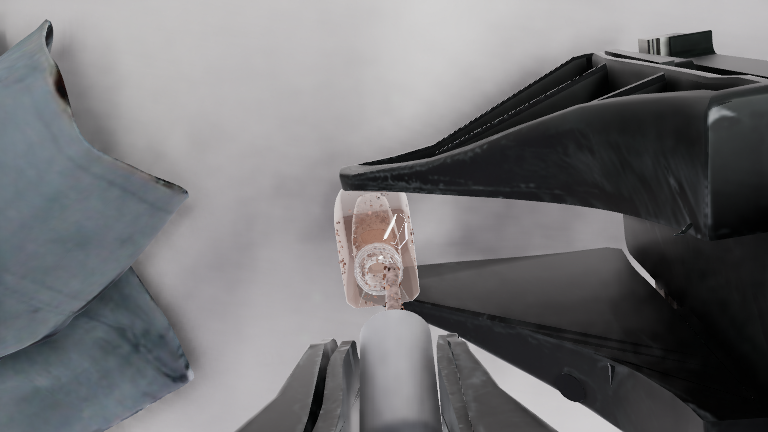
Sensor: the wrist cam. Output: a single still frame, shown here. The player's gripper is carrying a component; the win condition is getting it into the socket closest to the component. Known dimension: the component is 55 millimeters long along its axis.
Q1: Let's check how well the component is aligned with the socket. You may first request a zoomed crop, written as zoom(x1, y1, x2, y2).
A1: zoom(300, 220, 460, 380)
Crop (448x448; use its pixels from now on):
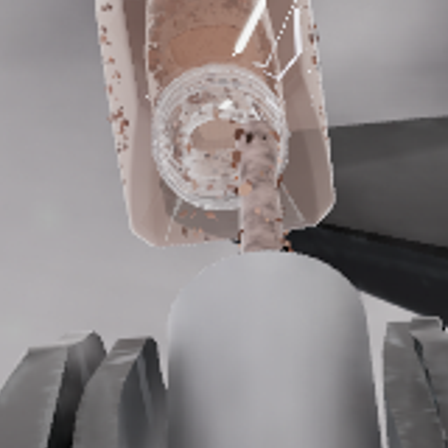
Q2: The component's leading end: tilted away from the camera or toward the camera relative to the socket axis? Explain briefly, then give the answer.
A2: If it were straight, the component would be seen about 19° from end-on
It's seen about 35° from end-on
Its back end leans 35 - 19 = 16° away from the camera, so its leading end points toward the camera
=> Toward
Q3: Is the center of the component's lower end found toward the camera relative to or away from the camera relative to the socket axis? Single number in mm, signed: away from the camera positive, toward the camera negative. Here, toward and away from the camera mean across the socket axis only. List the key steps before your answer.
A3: Leading end at (254, 134), socket at (221, 154)
Gap along the axis ≈ 2.9 mm
Pushed straight in, it lands at (253, 123)
Its miss has a component of 28.6 px toward the camera
Scale that way ≈ 11.09 px/mm
Offset = 28.6 / 11.09 = 2.6 mm
=> -2.6
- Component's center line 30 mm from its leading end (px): (269, 377)
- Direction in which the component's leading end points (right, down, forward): [-0.03, -0.52, 0.85]
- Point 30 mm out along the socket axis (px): (225, 292)
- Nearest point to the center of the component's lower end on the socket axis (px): (221, 165)
